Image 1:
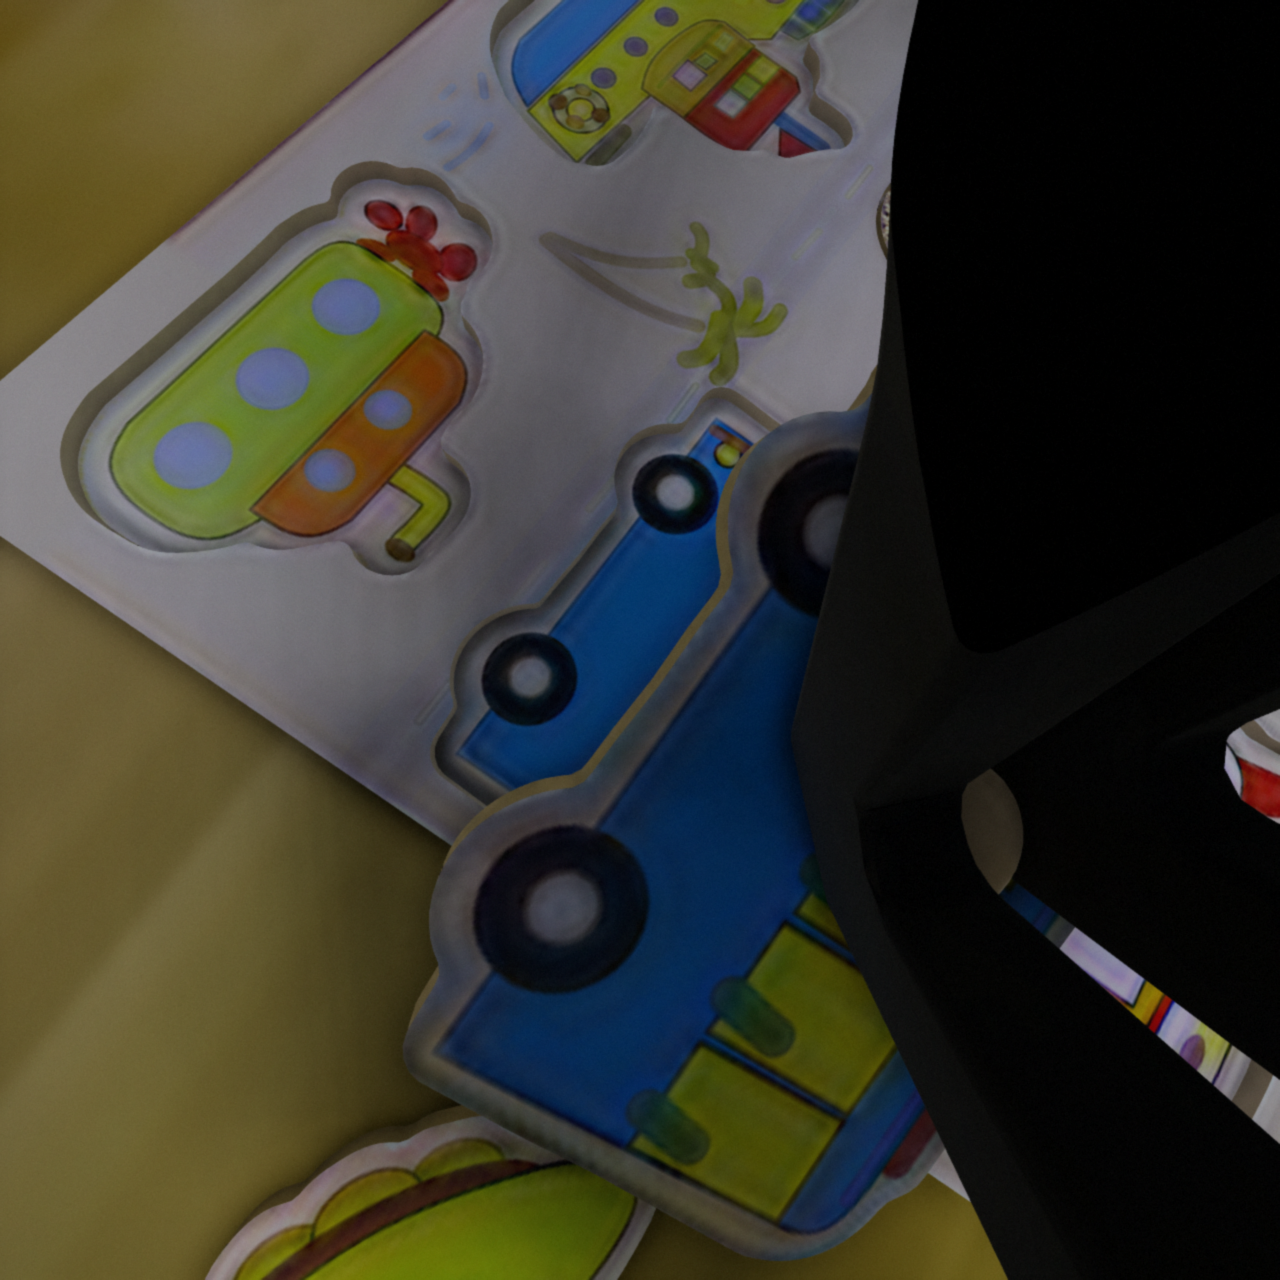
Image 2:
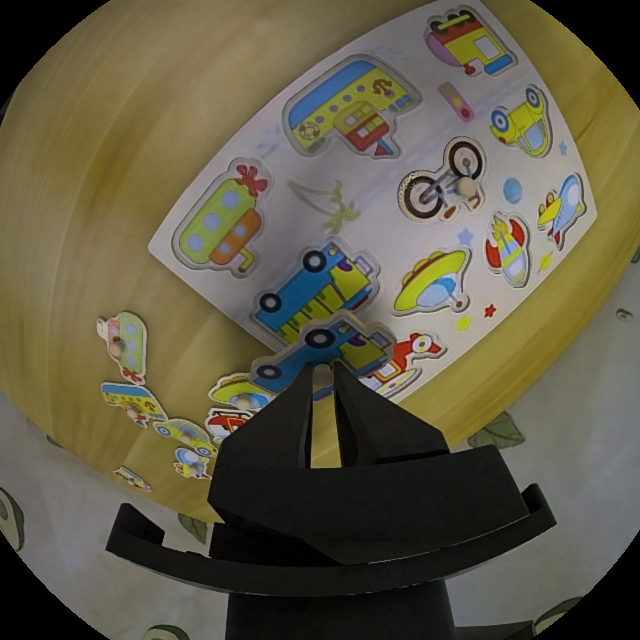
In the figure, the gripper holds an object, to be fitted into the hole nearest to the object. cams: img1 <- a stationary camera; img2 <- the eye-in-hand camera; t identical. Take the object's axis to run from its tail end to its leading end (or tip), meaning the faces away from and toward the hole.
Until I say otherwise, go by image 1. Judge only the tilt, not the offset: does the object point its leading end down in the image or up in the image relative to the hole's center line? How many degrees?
up, 15°

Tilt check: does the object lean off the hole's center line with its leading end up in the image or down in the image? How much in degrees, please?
up, 15°

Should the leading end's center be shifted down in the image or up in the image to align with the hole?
up
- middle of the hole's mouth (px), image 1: (713,619)
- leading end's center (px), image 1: (861,778)
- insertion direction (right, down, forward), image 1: [-0.13, 0.18, 0.98]
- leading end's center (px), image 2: (321,362)
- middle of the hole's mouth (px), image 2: (316,298)
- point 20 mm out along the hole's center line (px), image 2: (318,313)
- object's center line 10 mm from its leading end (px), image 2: (322,377)
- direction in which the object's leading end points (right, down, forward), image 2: [-0.04, -0.69, 0.73]
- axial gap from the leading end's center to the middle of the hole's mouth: 32 mm
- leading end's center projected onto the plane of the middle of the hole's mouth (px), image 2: (318,330)
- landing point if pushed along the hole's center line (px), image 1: (750,767)

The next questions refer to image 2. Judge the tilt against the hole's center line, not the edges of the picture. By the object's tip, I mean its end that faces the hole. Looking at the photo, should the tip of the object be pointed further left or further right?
It should be pointed further left.
